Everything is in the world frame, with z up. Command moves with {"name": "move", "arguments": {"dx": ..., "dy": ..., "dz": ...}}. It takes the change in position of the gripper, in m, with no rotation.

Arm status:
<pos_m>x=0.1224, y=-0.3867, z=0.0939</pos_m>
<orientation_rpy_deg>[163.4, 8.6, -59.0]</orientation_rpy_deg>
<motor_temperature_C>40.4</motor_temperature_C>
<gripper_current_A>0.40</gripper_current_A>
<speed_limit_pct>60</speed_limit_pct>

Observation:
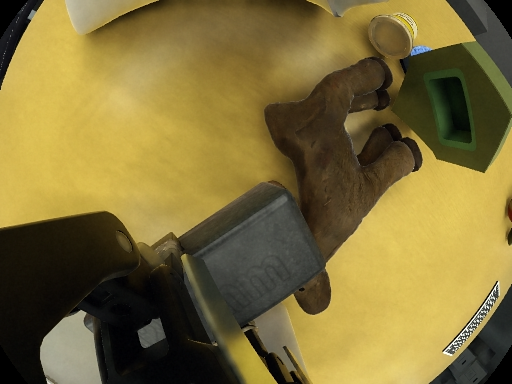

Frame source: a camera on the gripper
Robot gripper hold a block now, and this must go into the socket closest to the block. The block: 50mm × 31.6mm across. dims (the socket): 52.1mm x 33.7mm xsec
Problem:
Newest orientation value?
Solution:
[163.4, 8.6, -59.0]
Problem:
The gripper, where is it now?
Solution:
x=0.1224, y=-0.3867, z=0.0939
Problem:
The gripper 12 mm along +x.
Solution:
{"name": "move", "arguments": {"dx": 0.0120, "dy": 0.0000, "dz": 0.0000}}
